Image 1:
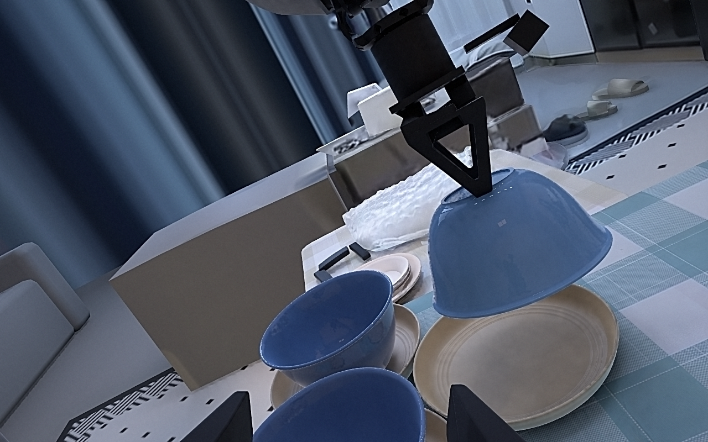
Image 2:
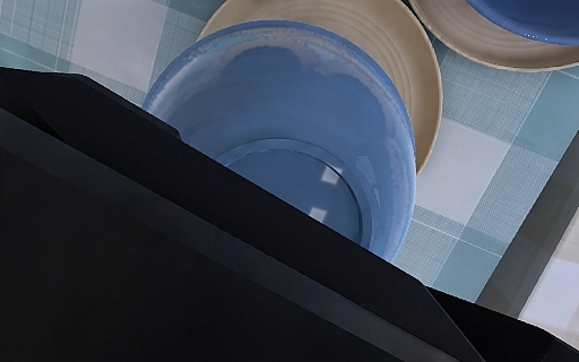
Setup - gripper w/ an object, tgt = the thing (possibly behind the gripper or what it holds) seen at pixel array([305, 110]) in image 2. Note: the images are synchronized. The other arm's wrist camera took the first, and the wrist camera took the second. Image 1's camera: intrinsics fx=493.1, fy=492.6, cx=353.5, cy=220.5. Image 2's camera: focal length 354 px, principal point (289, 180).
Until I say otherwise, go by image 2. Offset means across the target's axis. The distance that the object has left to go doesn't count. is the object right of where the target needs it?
no

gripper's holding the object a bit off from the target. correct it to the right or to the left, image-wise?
to the right

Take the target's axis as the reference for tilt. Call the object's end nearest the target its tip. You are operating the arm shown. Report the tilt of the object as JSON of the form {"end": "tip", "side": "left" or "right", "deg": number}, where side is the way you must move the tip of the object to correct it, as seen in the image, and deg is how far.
{"end": "tip", "side": "right", "deg": 11}

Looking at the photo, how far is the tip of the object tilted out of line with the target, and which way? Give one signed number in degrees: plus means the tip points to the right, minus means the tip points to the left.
-11°

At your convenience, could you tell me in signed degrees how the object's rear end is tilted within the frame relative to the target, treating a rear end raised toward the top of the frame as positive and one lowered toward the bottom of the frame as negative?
-3°

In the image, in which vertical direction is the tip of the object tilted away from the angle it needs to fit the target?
Up

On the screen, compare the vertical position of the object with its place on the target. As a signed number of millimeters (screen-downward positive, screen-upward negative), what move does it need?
-34.7 mm

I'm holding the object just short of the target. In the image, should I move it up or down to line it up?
up

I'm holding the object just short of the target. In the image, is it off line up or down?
down
